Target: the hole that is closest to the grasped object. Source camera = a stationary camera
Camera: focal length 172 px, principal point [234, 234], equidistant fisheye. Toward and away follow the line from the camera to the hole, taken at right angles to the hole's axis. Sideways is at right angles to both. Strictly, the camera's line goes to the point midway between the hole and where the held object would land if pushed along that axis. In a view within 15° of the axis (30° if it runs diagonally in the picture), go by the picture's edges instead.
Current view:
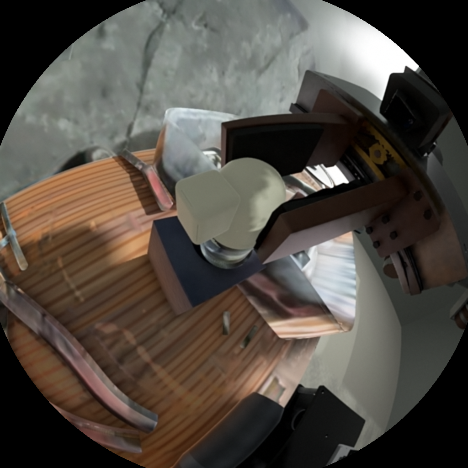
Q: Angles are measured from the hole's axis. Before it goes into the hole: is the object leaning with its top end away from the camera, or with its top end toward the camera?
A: toward
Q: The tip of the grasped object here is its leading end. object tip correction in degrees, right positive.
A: -10
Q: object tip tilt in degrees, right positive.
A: 10
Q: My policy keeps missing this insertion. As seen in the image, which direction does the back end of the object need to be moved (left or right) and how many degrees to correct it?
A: Right, 10 degrees
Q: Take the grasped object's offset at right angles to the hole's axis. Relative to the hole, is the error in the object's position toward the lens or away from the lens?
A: Toward the lens
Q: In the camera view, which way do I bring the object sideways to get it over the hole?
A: To the left
